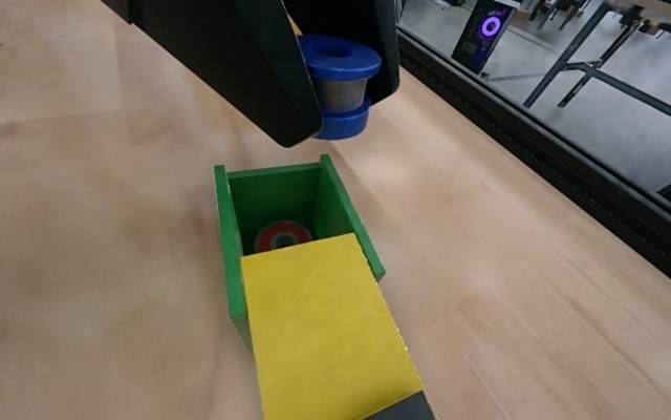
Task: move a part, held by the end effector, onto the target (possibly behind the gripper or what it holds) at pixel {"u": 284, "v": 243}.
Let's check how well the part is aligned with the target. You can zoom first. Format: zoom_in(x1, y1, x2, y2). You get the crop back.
zoom_in(80, 0, 450, 370)
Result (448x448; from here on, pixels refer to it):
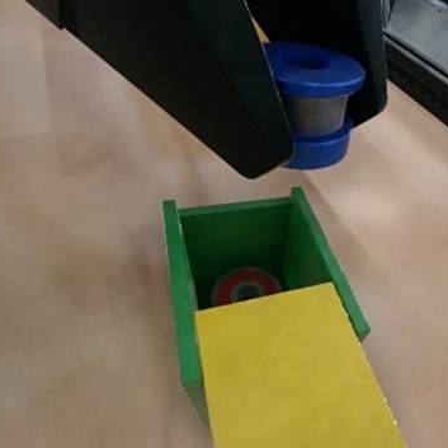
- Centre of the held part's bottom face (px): (296, 142)
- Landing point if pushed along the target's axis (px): (279, 262)
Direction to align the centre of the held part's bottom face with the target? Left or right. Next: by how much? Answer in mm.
7.5 mm left
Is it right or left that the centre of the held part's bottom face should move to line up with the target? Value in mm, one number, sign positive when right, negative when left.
-7.5
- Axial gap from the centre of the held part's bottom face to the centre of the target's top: 39.1 mm
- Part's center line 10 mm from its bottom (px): (301, 87)
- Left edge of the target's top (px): (211, 292)
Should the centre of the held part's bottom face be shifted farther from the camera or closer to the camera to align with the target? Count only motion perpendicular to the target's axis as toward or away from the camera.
Closer
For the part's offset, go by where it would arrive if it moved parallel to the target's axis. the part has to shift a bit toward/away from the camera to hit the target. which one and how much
toward, 11.7 mm
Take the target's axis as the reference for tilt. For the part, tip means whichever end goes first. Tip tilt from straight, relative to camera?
4° toward the camera.
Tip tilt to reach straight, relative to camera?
4° away from the camera.
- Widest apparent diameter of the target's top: 74 px
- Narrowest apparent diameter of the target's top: 62 px
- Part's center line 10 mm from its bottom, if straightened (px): (304, 89)
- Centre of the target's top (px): (248, 295)
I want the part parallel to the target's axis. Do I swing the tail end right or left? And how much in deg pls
2° right
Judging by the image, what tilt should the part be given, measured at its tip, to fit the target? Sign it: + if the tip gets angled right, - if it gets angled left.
-2°
